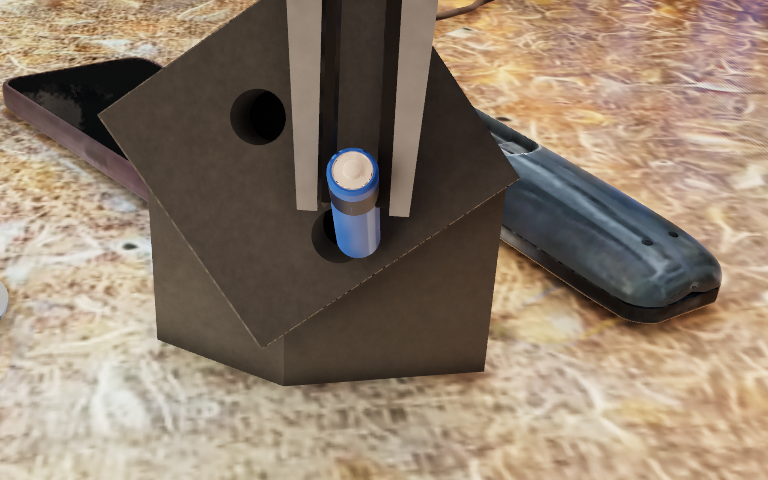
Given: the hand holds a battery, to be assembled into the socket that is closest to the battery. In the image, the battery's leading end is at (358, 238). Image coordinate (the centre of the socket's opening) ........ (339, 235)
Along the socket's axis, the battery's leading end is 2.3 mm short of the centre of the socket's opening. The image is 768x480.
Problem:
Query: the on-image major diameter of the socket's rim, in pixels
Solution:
56 px
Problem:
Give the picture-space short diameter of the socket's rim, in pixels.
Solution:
54 px
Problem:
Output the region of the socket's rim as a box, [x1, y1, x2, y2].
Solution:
[311, 208, 366, 263]
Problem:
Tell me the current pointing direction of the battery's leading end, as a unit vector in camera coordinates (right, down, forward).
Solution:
[0.00, 0.31, 0.95]
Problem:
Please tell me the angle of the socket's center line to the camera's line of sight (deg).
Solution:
9 deg
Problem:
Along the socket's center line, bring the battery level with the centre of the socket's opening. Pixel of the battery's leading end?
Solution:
(359, 237)
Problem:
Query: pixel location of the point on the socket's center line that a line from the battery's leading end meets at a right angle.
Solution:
(338, 237)
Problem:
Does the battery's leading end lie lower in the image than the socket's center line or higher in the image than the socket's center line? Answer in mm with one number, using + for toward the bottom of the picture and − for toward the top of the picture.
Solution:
0
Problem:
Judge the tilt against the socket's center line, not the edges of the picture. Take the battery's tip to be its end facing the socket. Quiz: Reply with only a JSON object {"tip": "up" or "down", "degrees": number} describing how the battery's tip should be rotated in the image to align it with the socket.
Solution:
{"tip": "up", "degrees": 26}
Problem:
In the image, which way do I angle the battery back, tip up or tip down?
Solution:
Tip up
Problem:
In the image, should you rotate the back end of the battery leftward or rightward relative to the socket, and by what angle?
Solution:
Leftward, 2°
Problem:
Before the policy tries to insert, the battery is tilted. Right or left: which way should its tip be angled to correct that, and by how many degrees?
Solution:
Right, 2 degrees
